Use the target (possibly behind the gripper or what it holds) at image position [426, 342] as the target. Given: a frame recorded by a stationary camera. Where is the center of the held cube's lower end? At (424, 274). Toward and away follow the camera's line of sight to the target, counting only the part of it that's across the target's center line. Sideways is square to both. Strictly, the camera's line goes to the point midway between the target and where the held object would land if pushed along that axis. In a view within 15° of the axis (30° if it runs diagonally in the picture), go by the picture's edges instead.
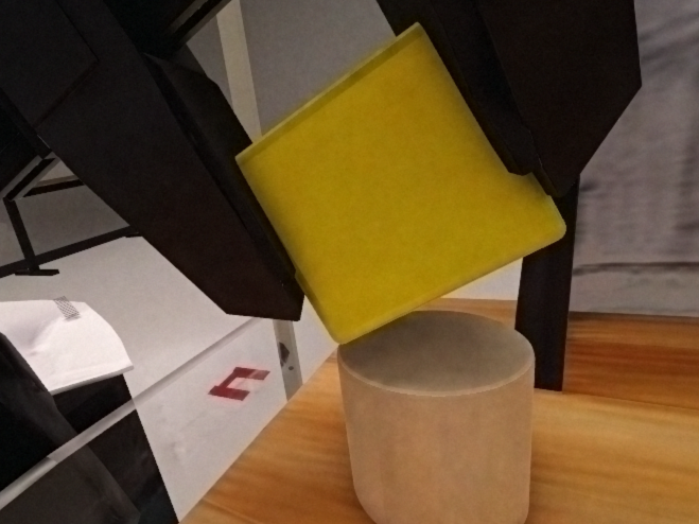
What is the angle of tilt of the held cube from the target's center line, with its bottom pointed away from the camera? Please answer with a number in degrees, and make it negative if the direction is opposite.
-3
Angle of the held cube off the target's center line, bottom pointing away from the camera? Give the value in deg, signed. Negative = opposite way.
-3
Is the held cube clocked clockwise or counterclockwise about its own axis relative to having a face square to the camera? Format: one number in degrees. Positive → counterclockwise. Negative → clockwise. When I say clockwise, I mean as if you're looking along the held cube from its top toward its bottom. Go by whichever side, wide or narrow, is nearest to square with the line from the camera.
2
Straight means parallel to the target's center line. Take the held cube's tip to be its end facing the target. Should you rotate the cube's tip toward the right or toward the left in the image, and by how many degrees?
Toward the left, 24°
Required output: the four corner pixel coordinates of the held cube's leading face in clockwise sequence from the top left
(342, 295), (490, 216), (576, 235), (337, 351)
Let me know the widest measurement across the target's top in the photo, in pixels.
198 px
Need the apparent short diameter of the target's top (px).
84 px
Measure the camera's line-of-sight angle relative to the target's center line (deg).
63°
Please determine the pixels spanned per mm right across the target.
6.7
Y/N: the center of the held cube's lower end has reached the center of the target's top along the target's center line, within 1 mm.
No
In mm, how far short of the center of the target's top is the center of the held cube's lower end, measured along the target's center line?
11.6 mm
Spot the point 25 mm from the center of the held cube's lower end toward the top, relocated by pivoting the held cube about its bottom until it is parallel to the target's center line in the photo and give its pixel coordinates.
(415, 98)
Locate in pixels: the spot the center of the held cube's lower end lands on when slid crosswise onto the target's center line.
(422, 275)
